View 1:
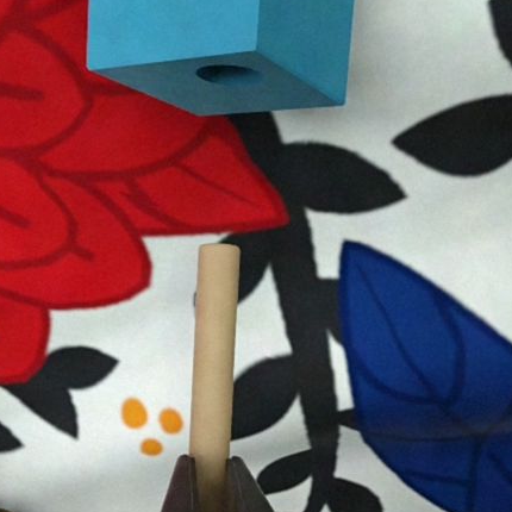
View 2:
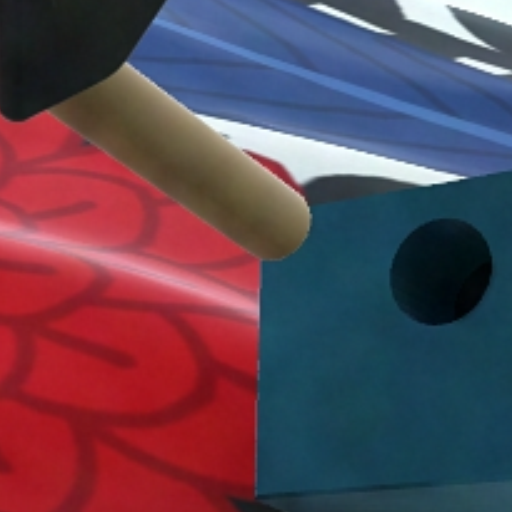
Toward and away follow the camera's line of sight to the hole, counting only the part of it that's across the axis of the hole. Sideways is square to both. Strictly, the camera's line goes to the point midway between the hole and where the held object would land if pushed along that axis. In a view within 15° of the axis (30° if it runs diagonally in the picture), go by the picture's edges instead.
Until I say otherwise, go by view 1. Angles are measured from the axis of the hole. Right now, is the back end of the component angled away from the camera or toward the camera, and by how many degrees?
Toward the camera, 4 degrees
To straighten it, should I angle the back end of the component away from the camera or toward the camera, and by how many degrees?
Away from the camera, 4 degrees
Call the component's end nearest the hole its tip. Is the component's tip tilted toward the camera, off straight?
No.
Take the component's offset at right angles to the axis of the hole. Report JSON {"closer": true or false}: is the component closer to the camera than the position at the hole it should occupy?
{"closer": false}
